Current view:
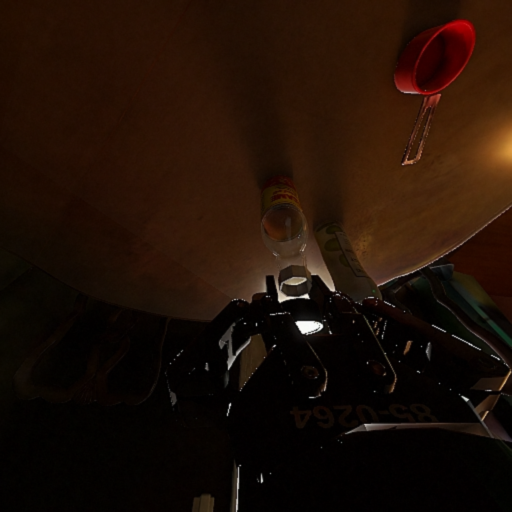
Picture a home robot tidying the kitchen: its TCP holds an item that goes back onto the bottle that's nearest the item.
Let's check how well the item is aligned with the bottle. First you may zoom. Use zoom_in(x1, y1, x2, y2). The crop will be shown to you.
zoom_in(260, 270, 360, 370)
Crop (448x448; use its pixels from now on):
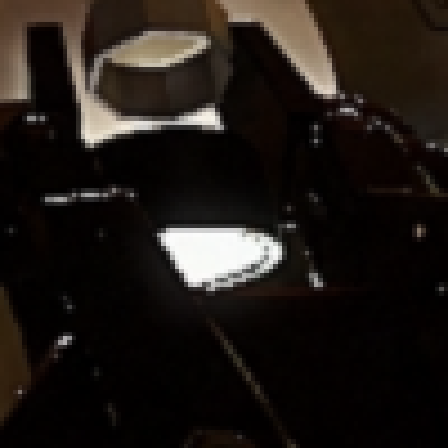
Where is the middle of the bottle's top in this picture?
(163, 80)
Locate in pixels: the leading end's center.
(158, 167)
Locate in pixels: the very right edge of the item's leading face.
(260, 153)
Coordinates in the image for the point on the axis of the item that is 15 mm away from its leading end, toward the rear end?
(173, 252)
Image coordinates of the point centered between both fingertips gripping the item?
(136, 69)
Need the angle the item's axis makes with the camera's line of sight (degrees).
68°
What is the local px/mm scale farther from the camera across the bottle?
3.2
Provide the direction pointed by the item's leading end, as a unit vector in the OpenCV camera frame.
[-0.03, -0.78, 0.63]
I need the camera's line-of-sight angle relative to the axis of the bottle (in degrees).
53°
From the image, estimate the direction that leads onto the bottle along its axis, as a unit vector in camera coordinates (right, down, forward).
[0.01, -0.68, 0.74]
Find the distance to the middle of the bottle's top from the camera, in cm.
16.7 cm
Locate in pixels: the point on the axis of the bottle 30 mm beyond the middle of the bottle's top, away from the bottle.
(190, 224)
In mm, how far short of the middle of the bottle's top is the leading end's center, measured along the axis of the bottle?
18 mm
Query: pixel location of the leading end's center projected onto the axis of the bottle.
(178, 163)
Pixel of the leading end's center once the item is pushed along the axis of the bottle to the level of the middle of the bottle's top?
(144, 84)
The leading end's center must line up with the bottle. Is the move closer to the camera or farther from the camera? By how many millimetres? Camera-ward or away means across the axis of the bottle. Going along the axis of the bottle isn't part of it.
0 mm
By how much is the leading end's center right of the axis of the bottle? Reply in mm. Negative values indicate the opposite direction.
-4
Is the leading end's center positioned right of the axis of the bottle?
No
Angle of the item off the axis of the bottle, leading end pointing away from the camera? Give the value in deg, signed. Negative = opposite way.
-9
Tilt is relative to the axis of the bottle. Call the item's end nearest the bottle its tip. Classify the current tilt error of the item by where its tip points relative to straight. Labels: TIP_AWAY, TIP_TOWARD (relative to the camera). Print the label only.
TIP_TOWARD
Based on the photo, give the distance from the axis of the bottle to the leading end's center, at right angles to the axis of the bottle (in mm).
4 mm
